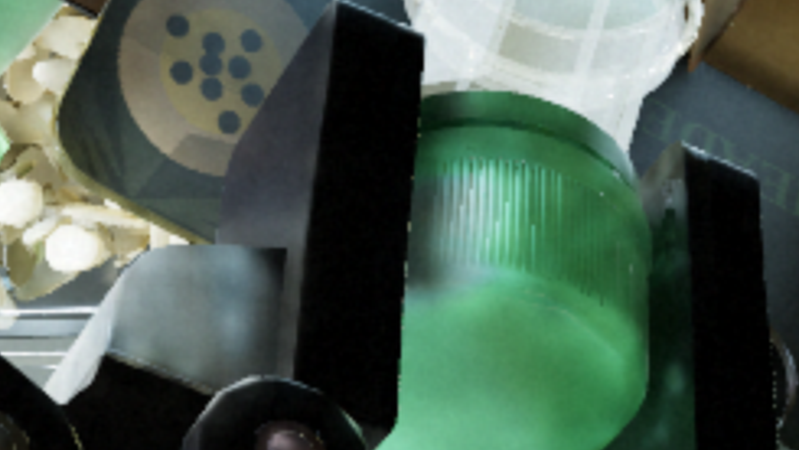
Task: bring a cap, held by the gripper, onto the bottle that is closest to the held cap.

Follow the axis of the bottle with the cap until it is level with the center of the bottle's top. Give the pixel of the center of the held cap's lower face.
[502, 145]
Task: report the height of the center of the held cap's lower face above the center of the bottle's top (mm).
6 mm
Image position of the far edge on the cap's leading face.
[456, 298]
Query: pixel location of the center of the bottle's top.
[496, 147]
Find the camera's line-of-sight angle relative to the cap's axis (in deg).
47.4 degrees
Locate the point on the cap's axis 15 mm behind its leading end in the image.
[478, 347]
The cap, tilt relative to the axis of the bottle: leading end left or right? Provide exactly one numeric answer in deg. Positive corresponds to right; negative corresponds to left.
-11.8
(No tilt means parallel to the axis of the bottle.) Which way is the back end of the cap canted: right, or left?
It's canted right.
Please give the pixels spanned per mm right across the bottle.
12.4
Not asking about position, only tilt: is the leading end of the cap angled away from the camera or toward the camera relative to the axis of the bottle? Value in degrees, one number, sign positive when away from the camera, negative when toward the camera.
10.1
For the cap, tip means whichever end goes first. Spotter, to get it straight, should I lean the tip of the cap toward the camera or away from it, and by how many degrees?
Toward the camera, 10.1°
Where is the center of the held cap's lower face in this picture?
[484, 199]
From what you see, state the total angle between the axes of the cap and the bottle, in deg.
15.5 degrees
